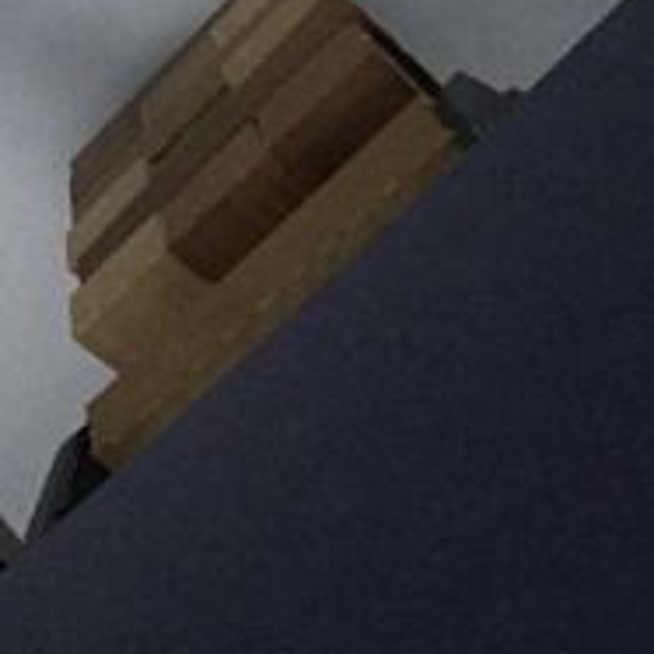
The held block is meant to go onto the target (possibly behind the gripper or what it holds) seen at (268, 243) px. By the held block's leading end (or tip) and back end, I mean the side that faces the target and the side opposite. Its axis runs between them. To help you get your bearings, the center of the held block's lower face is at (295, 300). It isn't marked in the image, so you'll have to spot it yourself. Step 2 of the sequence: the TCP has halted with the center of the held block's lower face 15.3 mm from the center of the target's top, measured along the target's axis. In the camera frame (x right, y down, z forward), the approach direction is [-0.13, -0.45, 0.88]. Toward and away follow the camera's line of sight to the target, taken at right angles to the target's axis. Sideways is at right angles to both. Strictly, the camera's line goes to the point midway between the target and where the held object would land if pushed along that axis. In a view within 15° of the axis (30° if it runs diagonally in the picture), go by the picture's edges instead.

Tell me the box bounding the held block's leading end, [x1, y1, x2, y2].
[81, 91, 511, 477]
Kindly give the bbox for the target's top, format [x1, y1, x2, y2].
[164, 147, 368, 330]
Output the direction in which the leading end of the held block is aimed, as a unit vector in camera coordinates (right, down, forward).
[-0.13, -0.47, 0.87]
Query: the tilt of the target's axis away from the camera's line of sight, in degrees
30
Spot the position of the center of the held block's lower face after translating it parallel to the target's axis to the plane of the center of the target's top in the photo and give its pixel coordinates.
(274, 250)
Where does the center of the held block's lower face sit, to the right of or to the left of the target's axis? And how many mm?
1 mm right
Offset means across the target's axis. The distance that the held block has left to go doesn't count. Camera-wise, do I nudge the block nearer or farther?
nearer
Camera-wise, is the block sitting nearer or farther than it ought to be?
farther
